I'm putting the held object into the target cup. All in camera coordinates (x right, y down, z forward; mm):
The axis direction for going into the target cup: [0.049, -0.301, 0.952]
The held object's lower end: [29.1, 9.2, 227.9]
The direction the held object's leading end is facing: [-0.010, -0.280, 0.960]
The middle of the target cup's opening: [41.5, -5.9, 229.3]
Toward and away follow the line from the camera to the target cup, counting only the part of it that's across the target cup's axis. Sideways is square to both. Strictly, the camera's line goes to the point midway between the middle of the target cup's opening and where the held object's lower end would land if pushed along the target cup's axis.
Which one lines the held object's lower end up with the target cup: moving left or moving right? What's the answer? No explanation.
Right
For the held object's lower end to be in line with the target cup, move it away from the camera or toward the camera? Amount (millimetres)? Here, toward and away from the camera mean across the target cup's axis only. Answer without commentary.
Toward, 9.2 mm
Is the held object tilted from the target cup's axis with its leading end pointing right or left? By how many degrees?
Left, 4°
